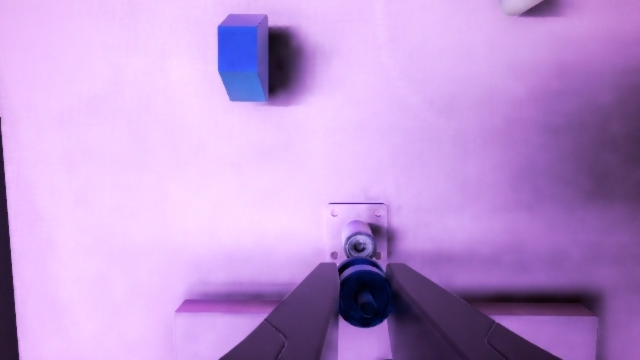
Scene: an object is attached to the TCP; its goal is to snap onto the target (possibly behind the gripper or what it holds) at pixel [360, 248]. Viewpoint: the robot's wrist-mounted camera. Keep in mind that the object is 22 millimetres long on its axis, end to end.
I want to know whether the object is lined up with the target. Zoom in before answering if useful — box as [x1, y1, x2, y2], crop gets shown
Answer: [300, 200, 460, 360]
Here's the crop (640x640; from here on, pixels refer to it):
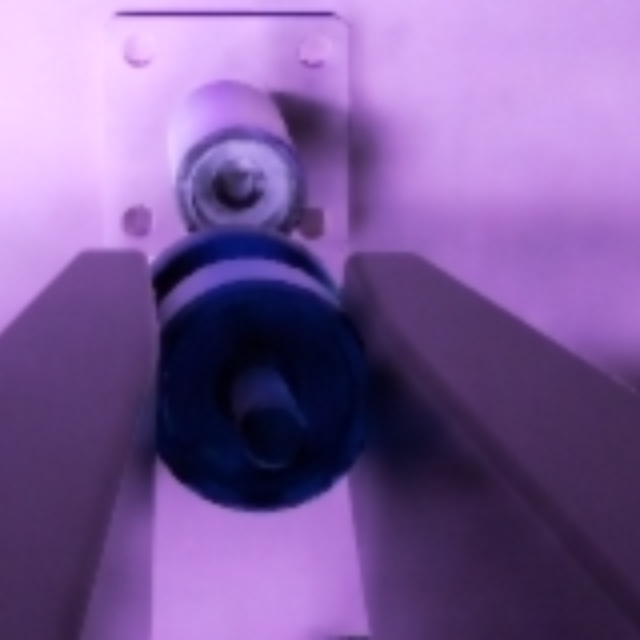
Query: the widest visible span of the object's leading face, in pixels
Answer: 223 px
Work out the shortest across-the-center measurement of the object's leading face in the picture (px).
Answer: 221 px
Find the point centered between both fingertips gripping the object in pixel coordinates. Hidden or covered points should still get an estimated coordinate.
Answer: (220, 336)
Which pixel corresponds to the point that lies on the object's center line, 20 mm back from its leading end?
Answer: (270, 425)
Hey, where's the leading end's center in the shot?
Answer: (235, 332)
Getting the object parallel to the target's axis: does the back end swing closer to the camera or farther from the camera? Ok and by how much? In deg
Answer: Farther, 6°
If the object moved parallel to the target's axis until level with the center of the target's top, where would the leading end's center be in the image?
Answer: (233, 319)
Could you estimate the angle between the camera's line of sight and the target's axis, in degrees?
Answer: 16°
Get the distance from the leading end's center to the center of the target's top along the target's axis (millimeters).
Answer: 2.5 mm
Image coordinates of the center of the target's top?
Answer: (241, 193)
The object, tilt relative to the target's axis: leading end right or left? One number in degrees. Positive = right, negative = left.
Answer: -2
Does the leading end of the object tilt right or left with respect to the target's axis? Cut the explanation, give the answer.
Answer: Left
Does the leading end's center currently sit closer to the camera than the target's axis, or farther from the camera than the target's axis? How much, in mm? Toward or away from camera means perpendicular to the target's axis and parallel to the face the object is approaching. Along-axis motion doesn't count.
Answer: Farther, 7.9 mm
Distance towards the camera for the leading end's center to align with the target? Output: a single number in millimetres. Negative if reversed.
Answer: 7.9
